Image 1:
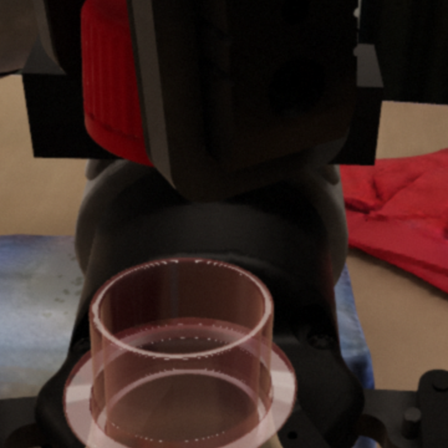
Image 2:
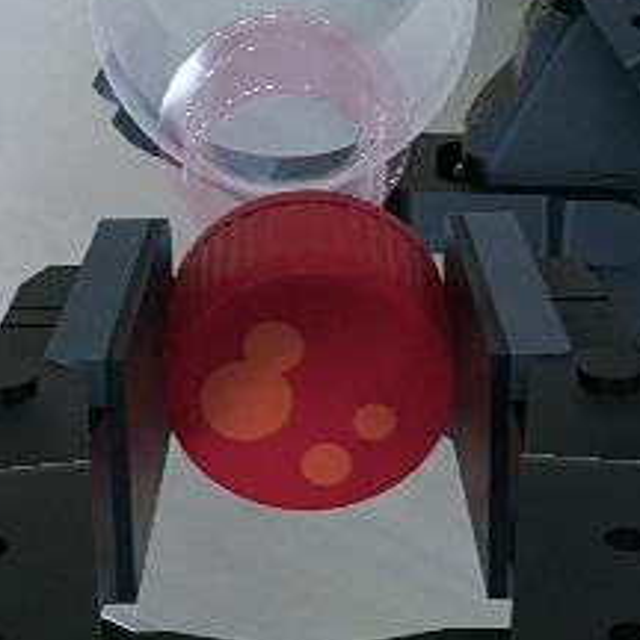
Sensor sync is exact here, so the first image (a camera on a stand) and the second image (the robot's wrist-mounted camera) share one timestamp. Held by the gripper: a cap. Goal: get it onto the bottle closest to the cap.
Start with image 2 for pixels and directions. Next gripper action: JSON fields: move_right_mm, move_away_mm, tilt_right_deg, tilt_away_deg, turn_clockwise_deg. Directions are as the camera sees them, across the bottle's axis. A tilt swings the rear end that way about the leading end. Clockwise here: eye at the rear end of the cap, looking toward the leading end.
{"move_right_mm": -1.7, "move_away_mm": -4.4, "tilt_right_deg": 1, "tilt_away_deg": 0, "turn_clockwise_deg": 0}
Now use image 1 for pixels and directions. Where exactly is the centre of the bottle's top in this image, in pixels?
[183, 302]
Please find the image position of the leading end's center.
[205, 121]
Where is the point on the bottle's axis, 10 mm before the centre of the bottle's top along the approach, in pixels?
[182, 241]
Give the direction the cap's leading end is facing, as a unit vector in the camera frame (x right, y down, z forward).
[-0.12, 0.87, 0.47]
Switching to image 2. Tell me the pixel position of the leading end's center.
[307, 314]
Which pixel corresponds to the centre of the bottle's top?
[284, 179]
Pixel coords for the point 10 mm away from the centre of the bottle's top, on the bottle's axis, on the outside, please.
[286, 214]
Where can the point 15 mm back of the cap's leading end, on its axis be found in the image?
[310, 390]
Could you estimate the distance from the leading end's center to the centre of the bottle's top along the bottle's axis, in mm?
26 mm
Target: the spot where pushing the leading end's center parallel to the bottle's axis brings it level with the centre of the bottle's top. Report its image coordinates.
[300, 211]
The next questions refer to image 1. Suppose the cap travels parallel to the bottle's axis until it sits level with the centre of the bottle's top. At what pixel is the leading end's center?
[206, 288]
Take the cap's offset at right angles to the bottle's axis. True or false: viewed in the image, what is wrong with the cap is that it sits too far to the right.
True
